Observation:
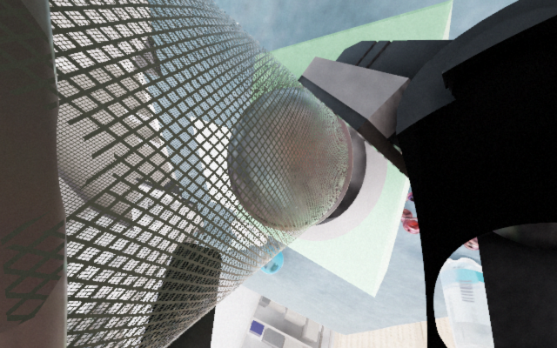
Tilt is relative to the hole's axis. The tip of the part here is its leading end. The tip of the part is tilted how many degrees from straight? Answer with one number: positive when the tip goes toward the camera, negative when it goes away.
-9°
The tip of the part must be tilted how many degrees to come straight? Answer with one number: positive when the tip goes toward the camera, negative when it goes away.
+9°
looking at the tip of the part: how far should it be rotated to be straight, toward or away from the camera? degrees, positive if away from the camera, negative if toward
-9°
